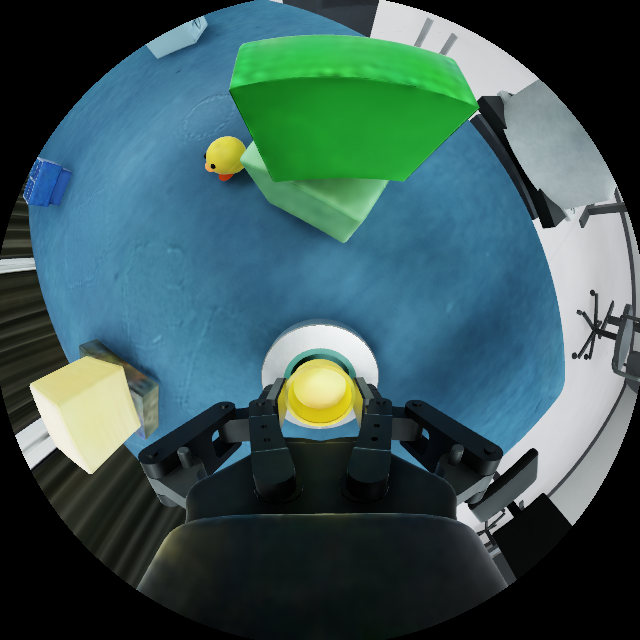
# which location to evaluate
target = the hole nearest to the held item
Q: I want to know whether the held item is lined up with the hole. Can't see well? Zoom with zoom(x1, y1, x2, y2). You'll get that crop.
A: zoom(270, 320, 370, 420)
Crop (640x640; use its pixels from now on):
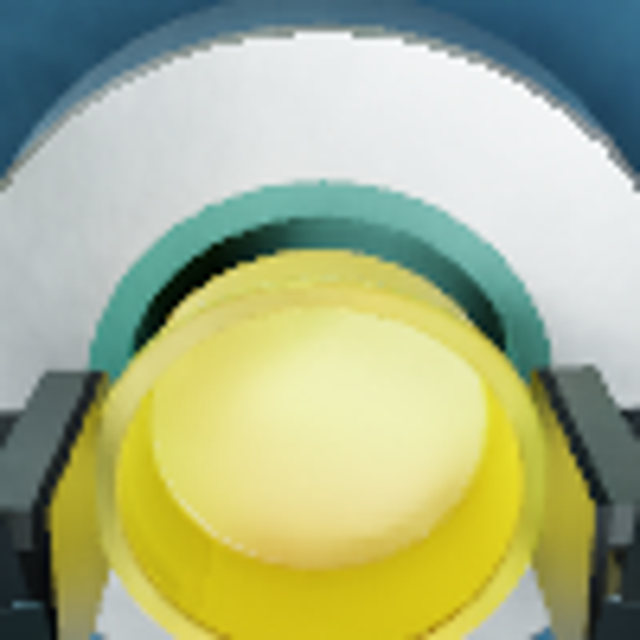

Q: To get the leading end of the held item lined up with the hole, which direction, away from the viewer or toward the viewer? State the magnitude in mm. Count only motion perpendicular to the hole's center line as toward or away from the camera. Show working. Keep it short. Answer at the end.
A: Leading end at (319, 419), hole at (320, 402)
Gap along the axis ≈ 4.1 mm
Pushed straight in, it lands at (318, 403)
Its miss has a component of 0.9 px away from the viewer
Scale that way ≈ 7.63 px/mm
Offset = 0.9 / 7.63 = 0.1 mm
So: Toward, 0.1 mm
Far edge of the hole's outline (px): (325, 567)
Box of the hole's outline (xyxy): [121, 216, 518, 567]
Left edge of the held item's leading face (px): (135, 421)
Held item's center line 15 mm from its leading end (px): (319, 480)
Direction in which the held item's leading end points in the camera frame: [-0.01, -0.15, 0.99]
